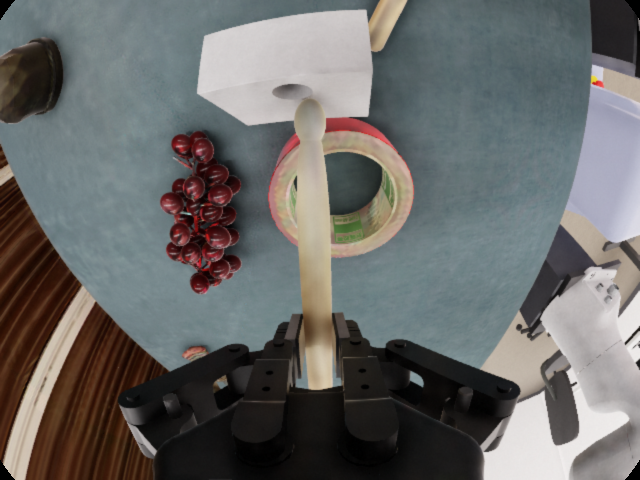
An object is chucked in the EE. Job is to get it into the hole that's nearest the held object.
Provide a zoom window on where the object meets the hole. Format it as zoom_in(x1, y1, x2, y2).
zoom_in(230, 60, 410, 240)
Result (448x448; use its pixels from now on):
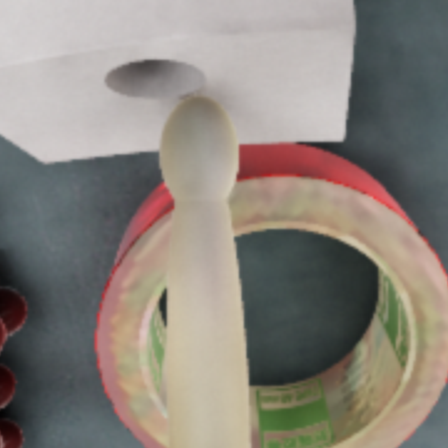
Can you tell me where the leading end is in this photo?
(197, 95)
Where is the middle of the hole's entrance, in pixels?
(155, 80)
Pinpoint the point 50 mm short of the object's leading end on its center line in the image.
(206, 352)
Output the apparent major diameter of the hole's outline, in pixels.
101 px
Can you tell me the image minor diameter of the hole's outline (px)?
39 px
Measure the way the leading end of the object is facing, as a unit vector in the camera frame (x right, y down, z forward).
[-0.03, -0.96, -0.29]
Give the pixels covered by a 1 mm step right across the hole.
5.6
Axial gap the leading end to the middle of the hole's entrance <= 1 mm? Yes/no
yes
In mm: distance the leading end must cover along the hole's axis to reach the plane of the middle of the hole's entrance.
0.4 mm
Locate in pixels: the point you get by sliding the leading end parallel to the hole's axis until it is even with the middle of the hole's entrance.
(197, 93)
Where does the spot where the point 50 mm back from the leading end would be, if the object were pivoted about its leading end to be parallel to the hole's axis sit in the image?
(202, 356)
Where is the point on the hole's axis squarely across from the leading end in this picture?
(155, 82)
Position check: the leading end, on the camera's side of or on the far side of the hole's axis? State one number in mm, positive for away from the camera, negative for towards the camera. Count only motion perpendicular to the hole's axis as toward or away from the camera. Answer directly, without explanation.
6.9
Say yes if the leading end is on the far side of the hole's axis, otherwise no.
yes
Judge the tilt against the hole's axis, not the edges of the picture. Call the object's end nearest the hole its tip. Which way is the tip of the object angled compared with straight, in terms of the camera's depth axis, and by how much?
Toward the camera, 9°
